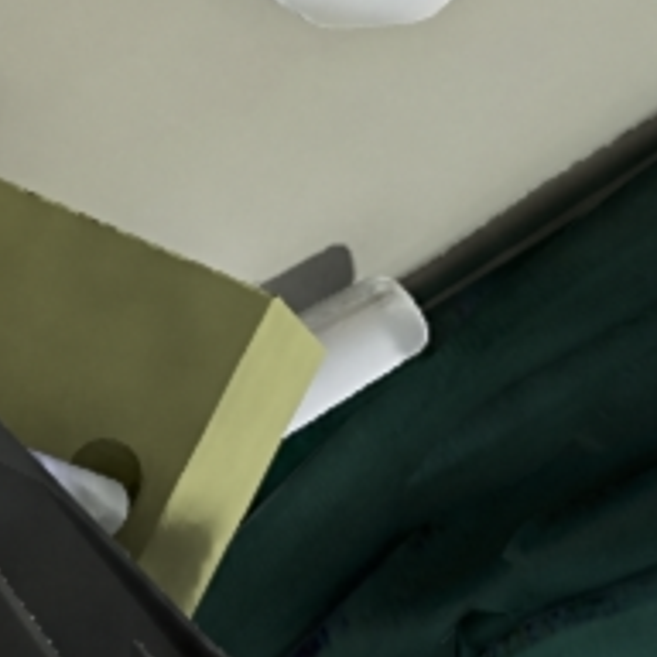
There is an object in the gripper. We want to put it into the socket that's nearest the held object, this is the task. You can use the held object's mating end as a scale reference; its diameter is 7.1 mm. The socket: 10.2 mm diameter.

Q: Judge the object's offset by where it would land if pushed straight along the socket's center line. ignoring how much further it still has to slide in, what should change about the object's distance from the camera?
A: make it farther
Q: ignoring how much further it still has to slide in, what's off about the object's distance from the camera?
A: it's too close
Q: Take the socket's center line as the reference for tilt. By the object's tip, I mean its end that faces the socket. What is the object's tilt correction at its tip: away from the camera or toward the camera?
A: The tip needs 19° away from the camera.
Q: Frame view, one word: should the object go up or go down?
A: up
